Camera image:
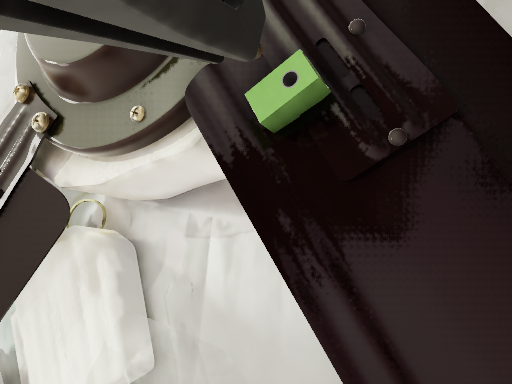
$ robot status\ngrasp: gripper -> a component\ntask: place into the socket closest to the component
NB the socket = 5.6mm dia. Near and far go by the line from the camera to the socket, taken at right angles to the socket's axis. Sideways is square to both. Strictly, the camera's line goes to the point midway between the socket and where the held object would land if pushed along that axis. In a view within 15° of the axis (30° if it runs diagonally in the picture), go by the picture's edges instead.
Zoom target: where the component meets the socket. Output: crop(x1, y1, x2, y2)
crop(230, 40, 330, 140)
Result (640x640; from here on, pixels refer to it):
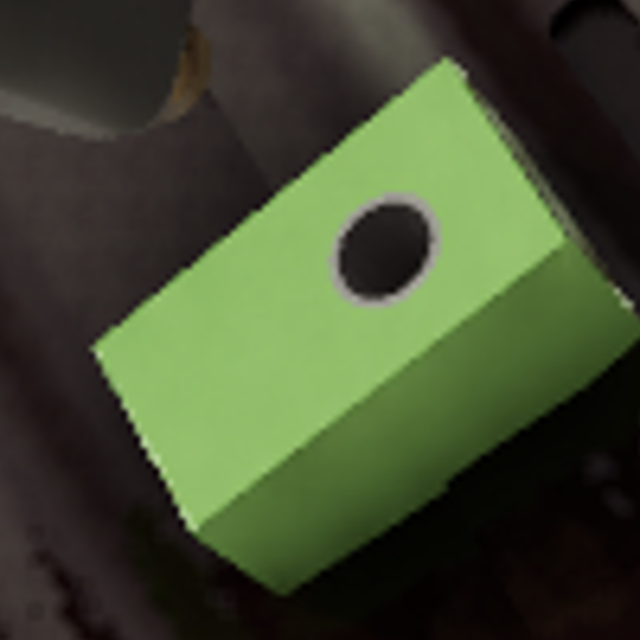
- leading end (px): (171, 77)
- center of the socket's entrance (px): (384, 250)
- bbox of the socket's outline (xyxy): [337, 201, 432, 299]
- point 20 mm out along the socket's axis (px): (211, 74)
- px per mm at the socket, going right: 18.8
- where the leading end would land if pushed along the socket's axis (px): (376, 279)
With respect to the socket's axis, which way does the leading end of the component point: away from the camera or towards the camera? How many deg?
Can't tell exactly from this view: somewhere between 14.0° towards and 15.0° away. A closer look or another angle would help.
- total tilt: 4.5°
